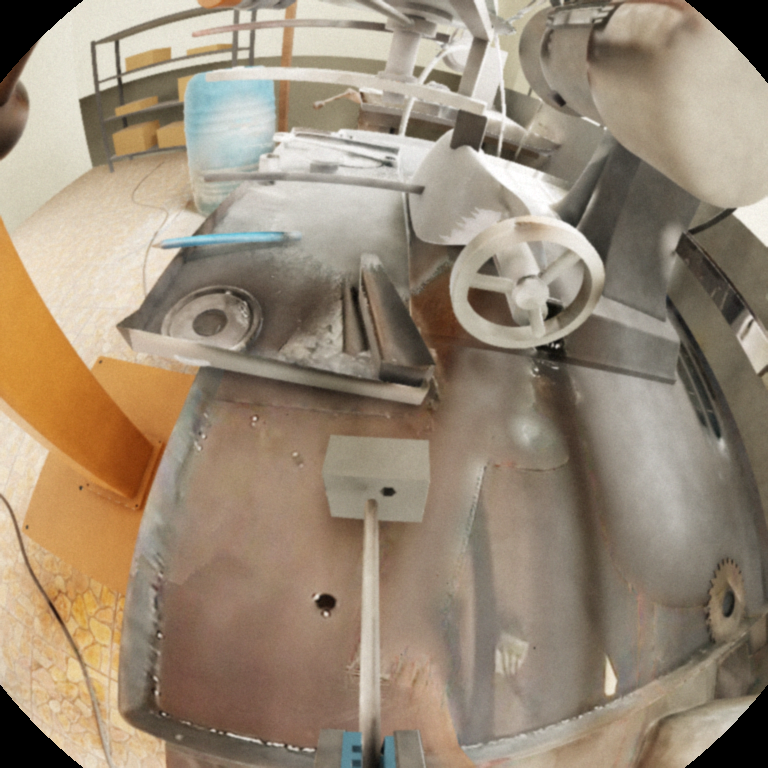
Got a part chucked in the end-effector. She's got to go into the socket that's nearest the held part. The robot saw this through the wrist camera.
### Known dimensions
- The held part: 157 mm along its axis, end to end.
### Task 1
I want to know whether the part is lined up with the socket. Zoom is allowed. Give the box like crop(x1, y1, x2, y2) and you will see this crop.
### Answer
crop(320, 450, 430, 560)
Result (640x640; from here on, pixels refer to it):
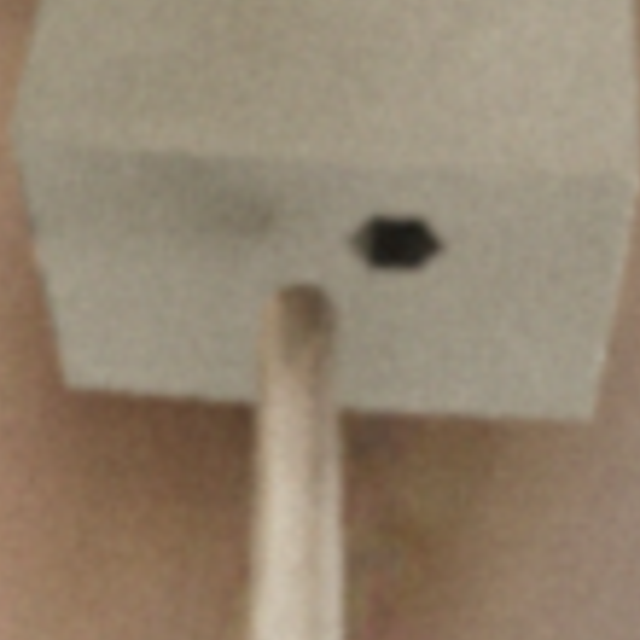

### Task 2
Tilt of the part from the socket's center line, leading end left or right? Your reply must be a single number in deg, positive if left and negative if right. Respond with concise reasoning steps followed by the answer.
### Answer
Leading end at (299, 309)
20 mm back along its center line: (296, 534)
If it were straight, that would be at (272, 562)
The difference has a component of 22.1 px right
At about 15.6 px/mm, that's 22.1 / 15.6 = 1.4 mm
Its rear end leans asin(1.4 / 20) = 4° that way, so its leading end points left
Answer: 4

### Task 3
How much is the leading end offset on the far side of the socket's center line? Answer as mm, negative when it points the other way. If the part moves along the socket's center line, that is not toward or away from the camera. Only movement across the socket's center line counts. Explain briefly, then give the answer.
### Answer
Leading end at (299, 309), socket at (395, 243)
Gap along the axis ≈ 8.6 mm
Pushed straight in, it lands at (309, 212)
Its miss has a component of 24.0 px towards the camera
Scale that way ≈ 7.42 px/mm
Offset = 24.0 / 7.42 = 3.2 mm
Answer: -3.2

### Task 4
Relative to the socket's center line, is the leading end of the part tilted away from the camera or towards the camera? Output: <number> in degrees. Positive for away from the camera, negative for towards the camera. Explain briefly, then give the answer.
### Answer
Leading end at (299, 309)
20 mm back along its center line: (296, 534)
If it were straight, that would be at (272, 562)
The difference has a component of 24.2 px towards the camera
At about 6.22 px/mm, that's 24.2 / 6.22 = 3.9 mm
Its rear end leans asin(3.9 / 20) = 11° that way, so its leading end points away from the camera
Answer: 11

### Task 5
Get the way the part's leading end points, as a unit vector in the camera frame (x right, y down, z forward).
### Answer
[-0.02, -0.45, 0.89]

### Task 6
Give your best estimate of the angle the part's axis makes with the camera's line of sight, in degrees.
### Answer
47

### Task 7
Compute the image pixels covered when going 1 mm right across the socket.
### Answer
13.4
